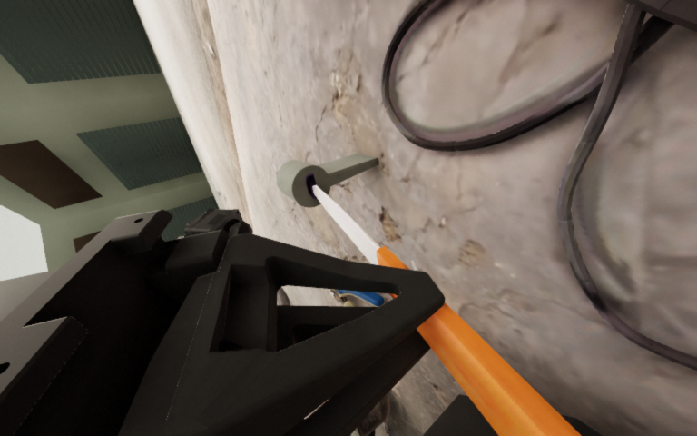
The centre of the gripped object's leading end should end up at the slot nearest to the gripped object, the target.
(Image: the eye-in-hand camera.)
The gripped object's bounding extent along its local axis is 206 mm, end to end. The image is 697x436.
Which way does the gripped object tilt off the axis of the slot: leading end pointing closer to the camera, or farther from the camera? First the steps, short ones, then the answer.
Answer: Leading end at [313, 189]
50 mm back along its center line: [337, 216]
If it were straight, that would be at [347, 206]
The difference has a component of 2.9 px closer to the camera
At about 1.2 px/mm, that's 2.9 / 1.2 = 2.4 mm
Its back end leans asin(2.4 / 50) = 3° that way, so its leading end points farther from the camera
Answer: farther
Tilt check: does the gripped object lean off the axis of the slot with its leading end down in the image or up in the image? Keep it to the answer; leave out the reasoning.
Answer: up
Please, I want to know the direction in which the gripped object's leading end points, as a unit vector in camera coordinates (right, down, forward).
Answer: [-0.43, -0.45, 0.78]
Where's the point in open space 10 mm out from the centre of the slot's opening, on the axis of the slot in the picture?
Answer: [317, 189]
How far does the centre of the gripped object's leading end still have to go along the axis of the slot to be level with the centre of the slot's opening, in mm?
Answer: 3.2 mm
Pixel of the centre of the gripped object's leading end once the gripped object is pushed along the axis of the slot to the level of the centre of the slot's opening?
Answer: [312, 188]
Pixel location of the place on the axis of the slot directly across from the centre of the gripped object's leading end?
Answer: [314, 188]
